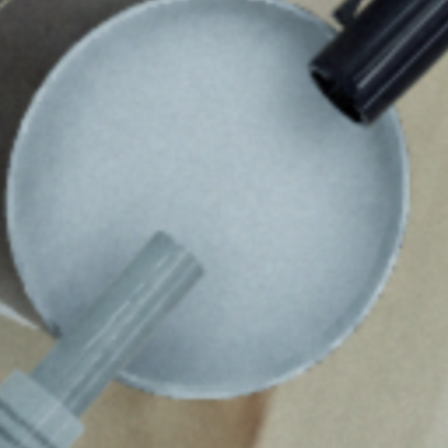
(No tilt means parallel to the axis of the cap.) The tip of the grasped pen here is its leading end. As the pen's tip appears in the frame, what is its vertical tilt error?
Tip tilted up

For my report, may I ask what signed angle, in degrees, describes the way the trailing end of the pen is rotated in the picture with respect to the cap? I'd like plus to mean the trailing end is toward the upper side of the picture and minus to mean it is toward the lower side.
-4°

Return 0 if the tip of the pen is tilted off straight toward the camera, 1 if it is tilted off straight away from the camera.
1
